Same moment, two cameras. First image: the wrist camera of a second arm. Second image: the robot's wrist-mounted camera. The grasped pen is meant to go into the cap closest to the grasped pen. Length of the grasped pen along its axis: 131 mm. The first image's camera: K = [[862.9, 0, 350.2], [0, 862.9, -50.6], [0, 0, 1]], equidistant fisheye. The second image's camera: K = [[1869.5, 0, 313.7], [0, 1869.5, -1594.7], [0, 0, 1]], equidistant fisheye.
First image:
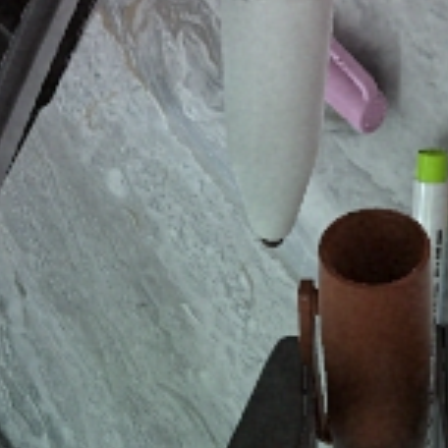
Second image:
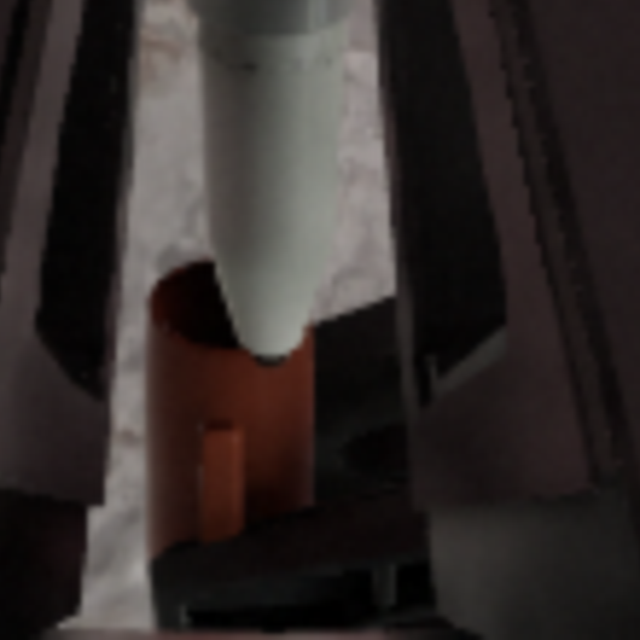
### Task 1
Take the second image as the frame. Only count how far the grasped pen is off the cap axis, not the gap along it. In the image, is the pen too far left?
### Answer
No

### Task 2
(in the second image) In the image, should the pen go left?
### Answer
Yes

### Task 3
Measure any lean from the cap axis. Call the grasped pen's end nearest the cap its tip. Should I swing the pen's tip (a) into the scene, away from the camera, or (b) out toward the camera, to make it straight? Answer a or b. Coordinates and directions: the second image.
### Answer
a

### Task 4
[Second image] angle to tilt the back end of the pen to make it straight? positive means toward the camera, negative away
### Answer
+5.8°

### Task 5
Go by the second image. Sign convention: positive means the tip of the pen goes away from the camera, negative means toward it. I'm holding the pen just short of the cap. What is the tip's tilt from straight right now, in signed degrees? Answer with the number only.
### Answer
-5.8

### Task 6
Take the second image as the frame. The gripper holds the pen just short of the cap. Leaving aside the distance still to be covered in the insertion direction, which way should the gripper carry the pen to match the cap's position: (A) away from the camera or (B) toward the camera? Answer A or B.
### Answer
A

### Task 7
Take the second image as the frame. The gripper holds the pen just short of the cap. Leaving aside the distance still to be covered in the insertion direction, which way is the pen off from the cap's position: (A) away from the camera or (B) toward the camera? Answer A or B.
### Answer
B
